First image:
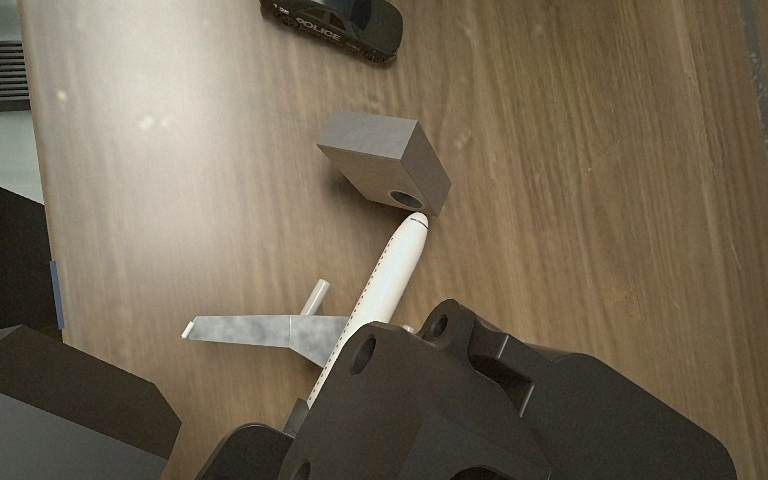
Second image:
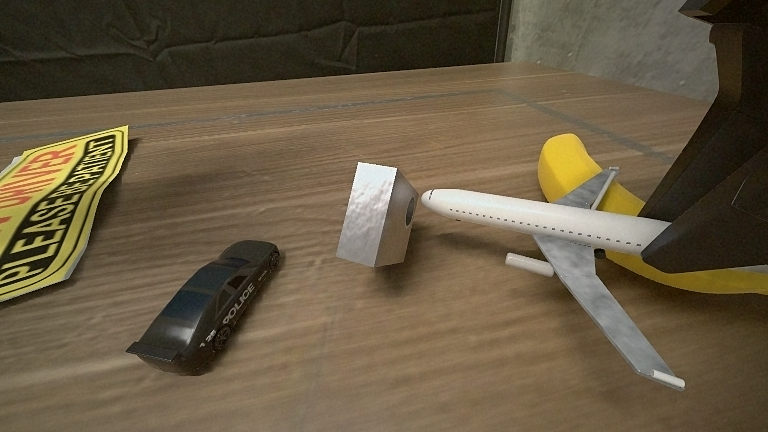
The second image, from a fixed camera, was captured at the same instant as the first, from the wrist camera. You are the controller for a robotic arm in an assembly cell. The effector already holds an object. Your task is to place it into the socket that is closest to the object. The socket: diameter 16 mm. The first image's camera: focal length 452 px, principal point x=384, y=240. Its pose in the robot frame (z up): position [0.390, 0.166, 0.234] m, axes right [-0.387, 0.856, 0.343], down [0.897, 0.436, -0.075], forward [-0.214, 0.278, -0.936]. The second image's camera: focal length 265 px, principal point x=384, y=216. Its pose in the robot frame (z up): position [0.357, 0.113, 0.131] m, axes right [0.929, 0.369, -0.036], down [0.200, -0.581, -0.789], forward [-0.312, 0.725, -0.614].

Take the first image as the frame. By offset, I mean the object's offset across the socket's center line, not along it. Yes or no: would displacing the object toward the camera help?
No

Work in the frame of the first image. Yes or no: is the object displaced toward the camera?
Yes

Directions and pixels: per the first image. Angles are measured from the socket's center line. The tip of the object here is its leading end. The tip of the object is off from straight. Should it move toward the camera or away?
toward

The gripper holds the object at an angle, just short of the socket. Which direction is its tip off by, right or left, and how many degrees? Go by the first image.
Right, 3 degrees

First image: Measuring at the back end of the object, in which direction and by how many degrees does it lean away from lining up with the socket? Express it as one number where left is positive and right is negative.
+3°
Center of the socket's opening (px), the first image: x=406, y=199
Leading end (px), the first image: x=422, y=213
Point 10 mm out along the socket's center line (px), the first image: x=397, y=219
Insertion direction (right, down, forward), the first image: [0.39, -0.90, 0.21]
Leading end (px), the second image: x=421, y=197
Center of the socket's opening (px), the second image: x=410, y=211
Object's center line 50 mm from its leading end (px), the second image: x=520, y=215
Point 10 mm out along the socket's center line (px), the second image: x=428, y=215
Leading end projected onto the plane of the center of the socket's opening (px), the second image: x=414, y=196
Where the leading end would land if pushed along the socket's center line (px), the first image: x=425, y=206
